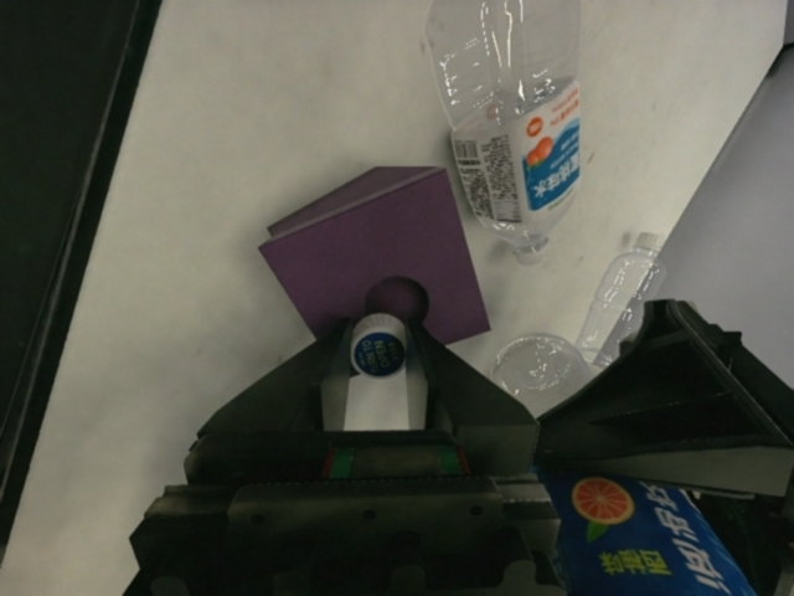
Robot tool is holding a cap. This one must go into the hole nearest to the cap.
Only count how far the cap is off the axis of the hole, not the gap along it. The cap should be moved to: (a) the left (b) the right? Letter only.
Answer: b
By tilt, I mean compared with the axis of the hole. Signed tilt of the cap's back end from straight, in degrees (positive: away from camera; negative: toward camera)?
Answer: -6°
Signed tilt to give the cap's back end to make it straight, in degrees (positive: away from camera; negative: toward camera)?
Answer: +6°
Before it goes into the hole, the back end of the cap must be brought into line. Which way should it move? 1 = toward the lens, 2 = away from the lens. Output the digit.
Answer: 2
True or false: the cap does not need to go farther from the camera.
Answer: True
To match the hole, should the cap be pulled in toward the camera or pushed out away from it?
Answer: Pulled in
